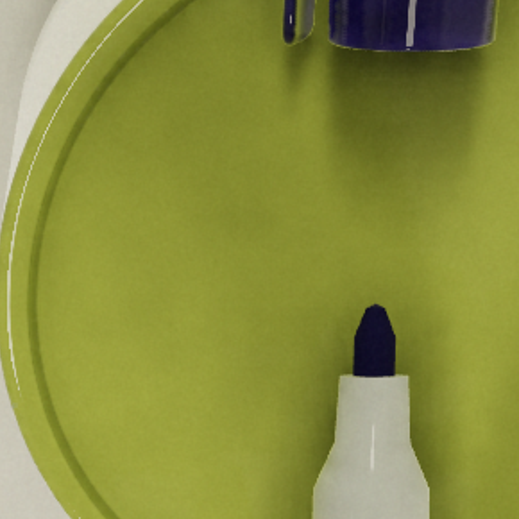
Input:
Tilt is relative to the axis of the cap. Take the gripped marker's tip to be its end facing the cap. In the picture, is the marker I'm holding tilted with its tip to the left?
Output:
Yes
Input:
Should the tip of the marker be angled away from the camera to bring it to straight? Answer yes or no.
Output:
no
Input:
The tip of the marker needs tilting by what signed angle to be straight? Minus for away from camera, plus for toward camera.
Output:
+15°
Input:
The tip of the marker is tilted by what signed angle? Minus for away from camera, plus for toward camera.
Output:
-15°
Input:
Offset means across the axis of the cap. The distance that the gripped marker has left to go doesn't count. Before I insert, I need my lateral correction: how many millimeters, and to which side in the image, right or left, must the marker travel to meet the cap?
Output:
2 mm, right
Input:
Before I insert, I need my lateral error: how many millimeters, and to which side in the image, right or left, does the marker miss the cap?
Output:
2 mm, left
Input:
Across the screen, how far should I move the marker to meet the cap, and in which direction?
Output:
2 mm to the right
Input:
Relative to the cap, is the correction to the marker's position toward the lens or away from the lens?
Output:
Toward the lens
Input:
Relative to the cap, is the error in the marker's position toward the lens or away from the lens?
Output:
Away from the lens
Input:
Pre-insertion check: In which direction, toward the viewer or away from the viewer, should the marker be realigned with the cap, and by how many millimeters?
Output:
Toward the viewer, 4 mm
